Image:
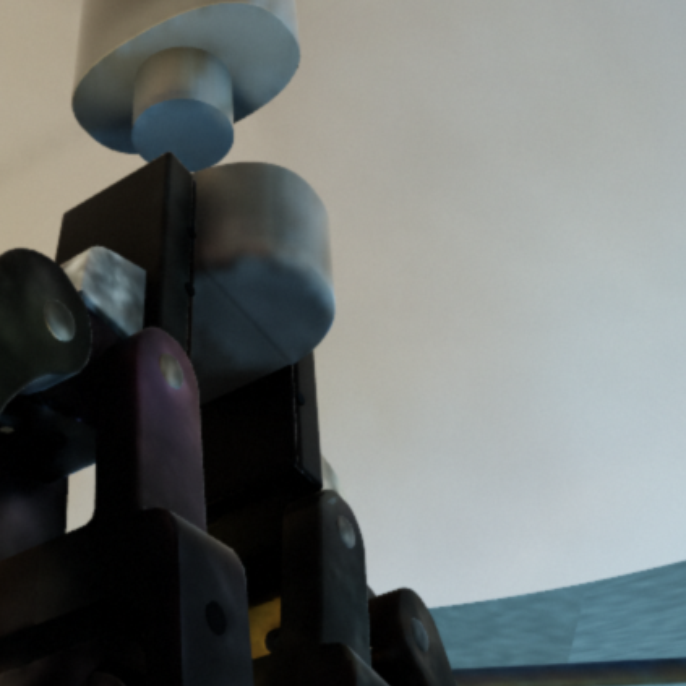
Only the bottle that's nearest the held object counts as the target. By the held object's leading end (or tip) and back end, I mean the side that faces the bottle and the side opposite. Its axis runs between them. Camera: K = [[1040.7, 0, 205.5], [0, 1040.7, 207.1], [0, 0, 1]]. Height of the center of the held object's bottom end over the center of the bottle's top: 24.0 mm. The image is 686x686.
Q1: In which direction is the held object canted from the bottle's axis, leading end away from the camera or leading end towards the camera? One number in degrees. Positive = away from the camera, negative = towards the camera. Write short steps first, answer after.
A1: If it were straight, the held object would be seen about 50° from end-on
It's seen about 42° from end-on
Its back end leans 50 - 42 = 8° towards the camera, so its leading end points away from the camera
=> 8

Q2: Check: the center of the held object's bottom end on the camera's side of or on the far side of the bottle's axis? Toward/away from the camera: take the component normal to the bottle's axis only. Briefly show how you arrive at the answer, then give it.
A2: Leading end at (194, 250), bottle at (182, 137)
Gap along the axis ≈ 24.0 mm
Pushed straight on, it lands at (193, 145)
Its miss has a component of 8.5 px away from the camera
Scale that way ≈ 4.05 px/mm
Offset = 8.5 / 4.05 = 2.1 mm
=> Far side

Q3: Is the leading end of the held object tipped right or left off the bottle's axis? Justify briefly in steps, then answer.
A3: Leading end at (194, 250)
10 mm back along its center line: (192, 293)
If it were straight, that would be at (195, 299)
The difference has a component of 3.3 px left
At about 6.45 px/mm, that's 3.3 / 6.45 = 0.5 mm
Its back end leans asin(0.5 / 10) = 3° that way, so its leading end points right
=> Right

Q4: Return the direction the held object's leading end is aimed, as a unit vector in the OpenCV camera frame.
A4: [0.04, -0.64, 0.77]

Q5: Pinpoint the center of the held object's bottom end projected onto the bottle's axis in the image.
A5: (182, 241)

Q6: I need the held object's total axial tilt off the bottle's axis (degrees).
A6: 9°
